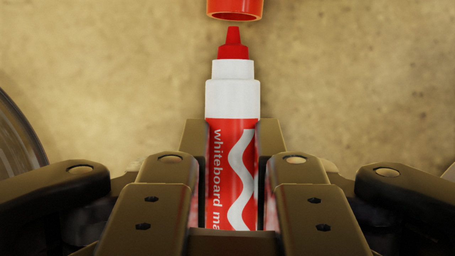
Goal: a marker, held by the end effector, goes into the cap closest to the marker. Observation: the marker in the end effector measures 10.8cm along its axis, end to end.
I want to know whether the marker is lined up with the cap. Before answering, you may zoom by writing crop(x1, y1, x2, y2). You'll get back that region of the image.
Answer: crop(130, 0, 290, 160)
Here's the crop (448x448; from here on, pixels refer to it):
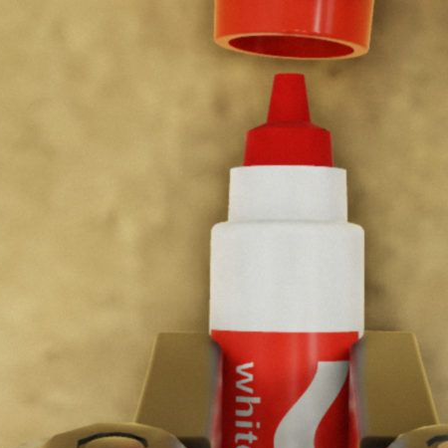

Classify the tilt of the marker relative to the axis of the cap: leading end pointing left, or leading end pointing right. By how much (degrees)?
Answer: 3° left

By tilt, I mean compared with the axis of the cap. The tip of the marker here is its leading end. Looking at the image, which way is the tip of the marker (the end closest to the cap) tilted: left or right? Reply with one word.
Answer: left

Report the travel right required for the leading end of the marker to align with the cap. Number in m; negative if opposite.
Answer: 0.0000

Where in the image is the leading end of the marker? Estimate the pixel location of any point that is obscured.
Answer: [289, 75]

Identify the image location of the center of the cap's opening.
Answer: [291, 46]

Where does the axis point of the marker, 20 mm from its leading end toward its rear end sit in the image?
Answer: [287, 264]

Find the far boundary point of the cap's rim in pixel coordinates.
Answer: [290, 57]

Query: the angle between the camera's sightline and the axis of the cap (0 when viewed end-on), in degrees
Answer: 81

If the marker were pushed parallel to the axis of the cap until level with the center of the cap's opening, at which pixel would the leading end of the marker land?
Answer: [291, 47]

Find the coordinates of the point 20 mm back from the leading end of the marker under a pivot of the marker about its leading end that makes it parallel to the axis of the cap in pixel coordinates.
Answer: [276, 263]
